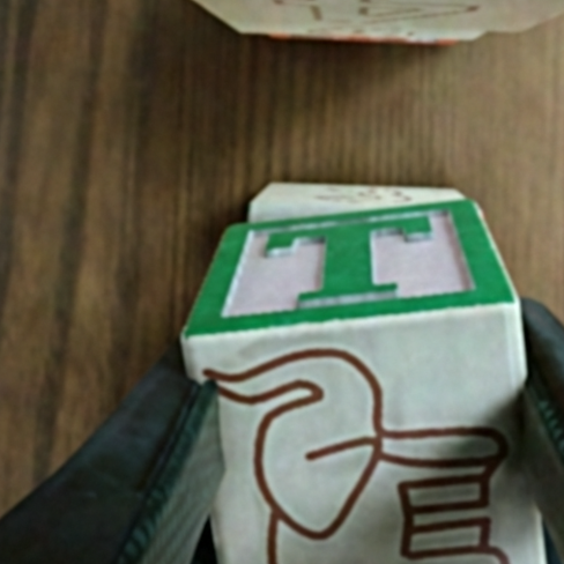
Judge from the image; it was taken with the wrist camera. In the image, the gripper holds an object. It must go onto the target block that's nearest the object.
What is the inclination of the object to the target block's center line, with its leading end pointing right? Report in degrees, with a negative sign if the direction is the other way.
0
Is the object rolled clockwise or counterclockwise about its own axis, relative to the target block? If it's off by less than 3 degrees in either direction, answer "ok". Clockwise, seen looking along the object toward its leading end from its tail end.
counterclockwise
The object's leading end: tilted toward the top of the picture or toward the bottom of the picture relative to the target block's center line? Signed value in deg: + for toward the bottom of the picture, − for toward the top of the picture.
-11
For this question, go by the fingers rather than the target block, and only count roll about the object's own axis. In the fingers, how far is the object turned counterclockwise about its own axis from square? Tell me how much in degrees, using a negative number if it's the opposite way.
+6
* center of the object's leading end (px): (364, 328)
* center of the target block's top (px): (362, 325)
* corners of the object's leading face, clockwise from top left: (225, 223), (474, 195), (499, 431), (260, 454)
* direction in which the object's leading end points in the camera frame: [0.03, -0.16, 0.99]
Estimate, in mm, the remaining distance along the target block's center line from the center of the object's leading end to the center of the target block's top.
Unclear from nearly end-on: probably 3 to 16 mm. A look from the side would help.
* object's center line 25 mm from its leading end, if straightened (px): (368, 395)
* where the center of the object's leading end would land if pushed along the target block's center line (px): (363, 318)
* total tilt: 11 degrees
